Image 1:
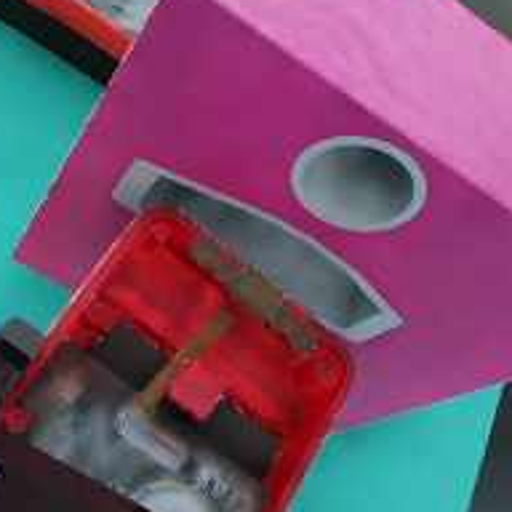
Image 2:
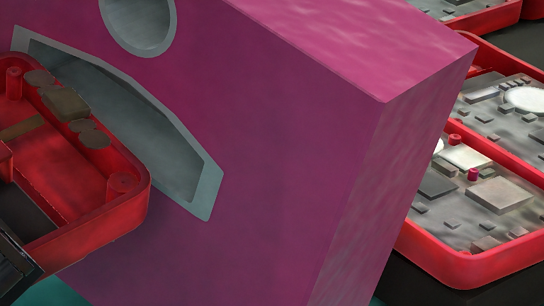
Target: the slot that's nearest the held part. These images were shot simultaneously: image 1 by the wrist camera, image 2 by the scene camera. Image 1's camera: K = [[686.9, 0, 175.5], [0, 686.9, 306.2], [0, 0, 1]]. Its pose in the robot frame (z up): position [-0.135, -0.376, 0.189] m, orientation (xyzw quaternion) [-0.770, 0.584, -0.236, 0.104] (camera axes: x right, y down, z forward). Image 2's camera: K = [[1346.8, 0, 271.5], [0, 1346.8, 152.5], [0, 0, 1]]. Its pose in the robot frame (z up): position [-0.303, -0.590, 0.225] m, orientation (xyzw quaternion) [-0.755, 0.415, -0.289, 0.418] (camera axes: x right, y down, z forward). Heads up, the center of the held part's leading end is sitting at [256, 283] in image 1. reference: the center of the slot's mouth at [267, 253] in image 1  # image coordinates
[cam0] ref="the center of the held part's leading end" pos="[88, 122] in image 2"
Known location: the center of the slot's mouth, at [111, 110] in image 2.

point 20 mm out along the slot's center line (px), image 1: [244, 323]
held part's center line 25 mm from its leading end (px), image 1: [200, 371]
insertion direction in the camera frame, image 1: [0.31, -0.81, 0.49]
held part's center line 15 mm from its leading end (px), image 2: [39, 144]
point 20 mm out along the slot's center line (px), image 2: [58, 135]
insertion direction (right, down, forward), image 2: [0.59, -0.35, 0.73]
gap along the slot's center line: 8.8 mm
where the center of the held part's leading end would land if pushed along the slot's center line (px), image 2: [111, 111]
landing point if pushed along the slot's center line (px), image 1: [265, 254]

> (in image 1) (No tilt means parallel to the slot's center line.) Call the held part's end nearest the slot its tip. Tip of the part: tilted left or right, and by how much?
Right by 13°

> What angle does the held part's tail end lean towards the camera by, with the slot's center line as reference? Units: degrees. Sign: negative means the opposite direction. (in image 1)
-6

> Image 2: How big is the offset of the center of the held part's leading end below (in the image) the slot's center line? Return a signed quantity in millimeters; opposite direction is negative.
+0.2
